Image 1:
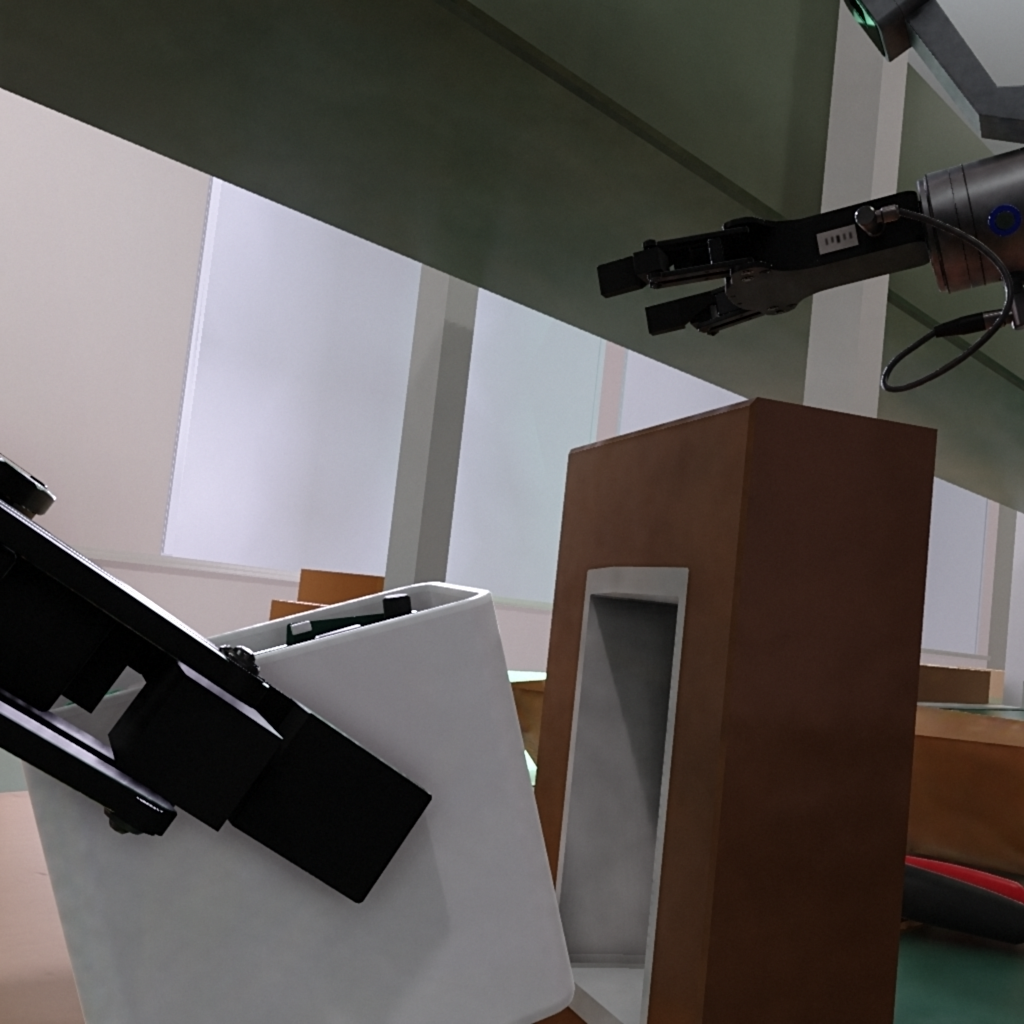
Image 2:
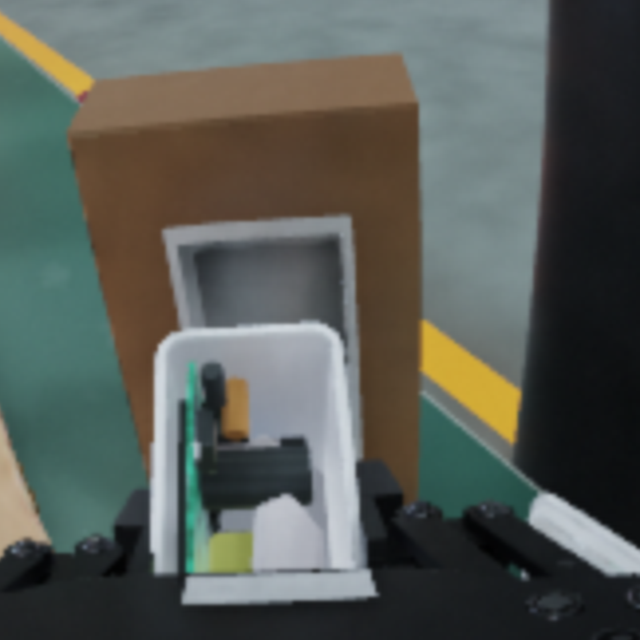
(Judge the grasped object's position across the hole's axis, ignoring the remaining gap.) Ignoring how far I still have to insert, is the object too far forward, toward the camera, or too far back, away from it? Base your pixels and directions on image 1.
It's too far back.
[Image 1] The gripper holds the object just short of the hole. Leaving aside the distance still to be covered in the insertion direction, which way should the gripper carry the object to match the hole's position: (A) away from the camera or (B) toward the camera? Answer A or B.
B
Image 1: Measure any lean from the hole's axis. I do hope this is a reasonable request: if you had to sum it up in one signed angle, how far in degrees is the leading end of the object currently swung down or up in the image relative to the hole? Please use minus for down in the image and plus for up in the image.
+20°
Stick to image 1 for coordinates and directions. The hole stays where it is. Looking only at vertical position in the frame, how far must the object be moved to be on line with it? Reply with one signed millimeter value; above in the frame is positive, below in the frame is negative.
-1 mm
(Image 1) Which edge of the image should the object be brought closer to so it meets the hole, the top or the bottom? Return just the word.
bottom
